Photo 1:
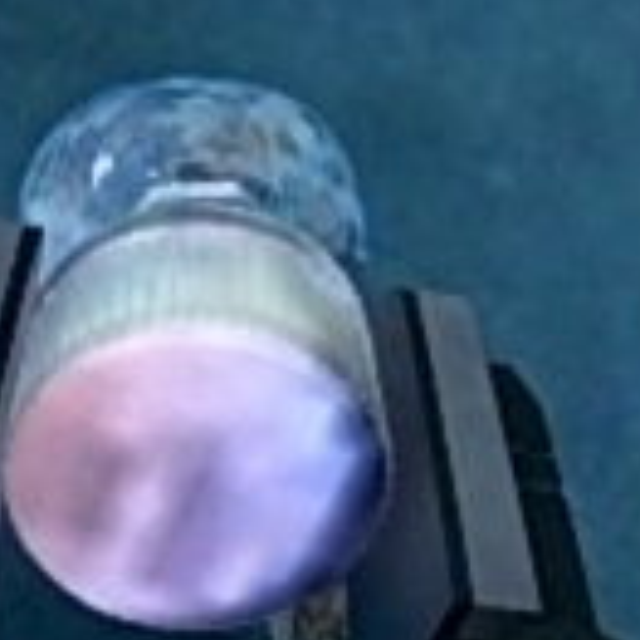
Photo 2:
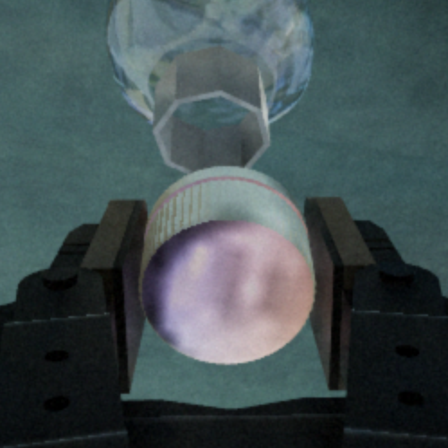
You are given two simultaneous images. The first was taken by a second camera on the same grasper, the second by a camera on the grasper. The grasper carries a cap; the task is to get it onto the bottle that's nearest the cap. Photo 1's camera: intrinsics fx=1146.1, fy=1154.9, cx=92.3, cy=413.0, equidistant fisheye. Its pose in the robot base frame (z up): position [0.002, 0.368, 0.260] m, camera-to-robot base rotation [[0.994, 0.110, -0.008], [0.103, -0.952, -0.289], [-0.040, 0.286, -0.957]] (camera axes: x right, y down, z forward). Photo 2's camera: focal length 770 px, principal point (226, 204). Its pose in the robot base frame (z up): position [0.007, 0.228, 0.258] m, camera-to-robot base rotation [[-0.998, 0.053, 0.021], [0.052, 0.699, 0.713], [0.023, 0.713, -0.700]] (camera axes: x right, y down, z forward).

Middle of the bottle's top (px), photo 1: (205, 302)
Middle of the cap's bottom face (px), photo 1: (196, 361)
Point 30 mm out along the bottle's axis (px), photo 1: (222, 364)
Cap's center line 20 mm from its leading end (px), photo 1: (197, 496)
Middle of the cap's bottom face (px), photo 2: (226, 239)
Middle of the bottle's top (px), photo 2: (212, 138)
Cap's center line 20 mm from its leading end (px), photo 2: (227, 296)
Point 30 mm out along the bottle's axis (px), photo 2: (213, 236)
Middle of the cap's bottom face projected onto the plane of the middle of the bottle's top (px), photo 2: (223, 138)
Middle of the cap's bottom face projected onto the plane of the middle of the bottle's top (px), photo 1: (184, 298)

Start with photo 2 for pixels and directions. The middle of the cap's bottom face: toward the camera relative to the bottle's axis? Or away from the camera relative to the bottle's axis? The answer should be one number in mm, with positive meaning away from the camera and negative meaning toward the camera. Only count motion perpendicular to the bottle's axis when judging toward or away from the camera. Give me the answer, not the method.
0.1

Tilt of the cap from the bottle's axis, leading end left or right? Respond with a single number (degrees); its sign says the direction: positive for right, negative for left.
0.6

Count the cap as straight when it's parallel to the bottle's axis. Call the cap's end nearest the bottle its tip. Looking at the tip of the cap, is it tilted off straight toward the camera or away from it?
Away

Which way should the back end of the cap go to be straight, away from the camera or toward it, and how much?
Away from the camera, 18.2 degrees.
